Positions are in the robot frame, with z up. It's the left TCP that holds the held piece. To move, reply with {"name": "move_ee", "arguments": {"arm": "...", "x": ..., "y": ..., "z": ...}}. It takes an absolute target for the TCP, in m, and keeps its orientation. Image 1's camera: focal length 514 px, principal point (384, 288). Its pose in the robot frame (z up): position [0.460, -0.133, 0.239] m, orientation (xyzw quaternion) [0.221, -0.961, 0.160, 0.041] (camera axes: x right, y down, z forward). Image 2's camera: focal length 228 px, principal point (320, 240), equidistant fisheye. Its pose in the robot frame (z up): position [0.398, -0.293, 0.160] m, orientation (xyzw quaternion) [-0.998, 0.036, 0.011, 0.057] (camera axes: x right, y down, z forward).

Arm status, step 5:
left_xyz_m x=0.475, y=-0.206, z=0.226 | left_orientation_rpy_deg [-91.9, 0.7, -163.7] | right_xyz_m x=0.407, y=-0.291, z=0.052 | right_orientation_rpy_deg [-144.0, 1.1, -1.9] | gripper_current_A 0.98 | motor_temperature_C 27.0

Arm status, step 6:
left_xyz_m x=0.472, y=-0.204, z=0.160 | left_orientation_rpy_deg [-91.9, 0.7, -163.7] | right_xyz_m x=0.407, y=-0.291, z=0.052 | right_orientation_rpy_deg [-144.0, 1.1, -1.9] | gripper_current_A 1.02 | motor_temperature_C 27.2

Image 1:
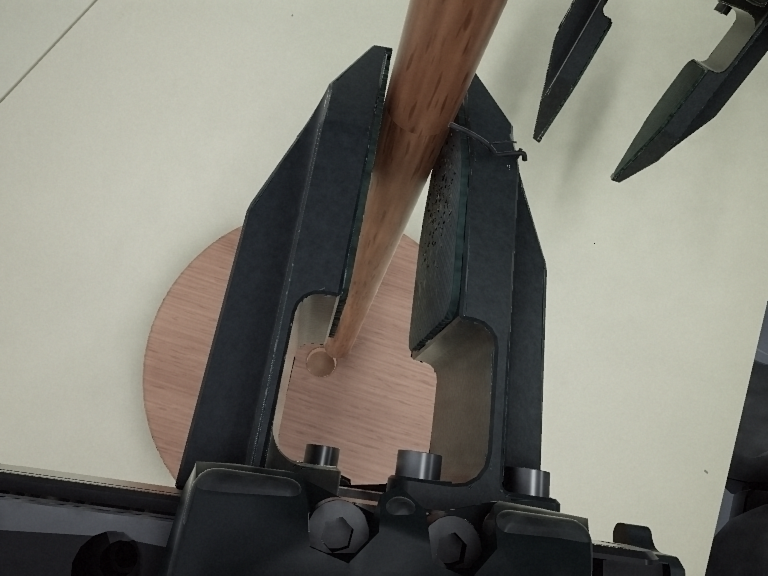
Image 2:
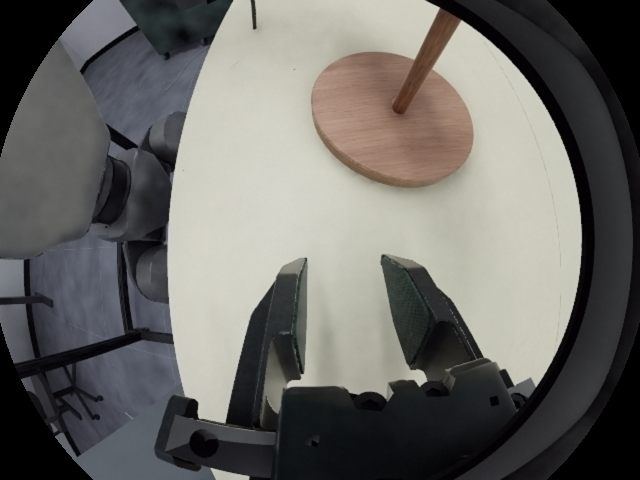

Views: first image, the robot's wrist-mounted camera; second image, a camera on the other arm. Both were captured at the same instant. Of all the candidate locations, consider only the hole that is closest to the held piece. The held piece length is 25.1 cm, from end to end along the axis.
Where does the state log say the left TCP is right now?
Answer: x=0.472, y=-0.204, z=0.160
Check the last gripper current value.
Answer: 1.02 A
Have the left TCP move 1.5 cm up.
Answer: {"name": "move_ee", "arguments": {"arm": "left", "x": 0.472, "y": -0.204, "z": 0.175}}
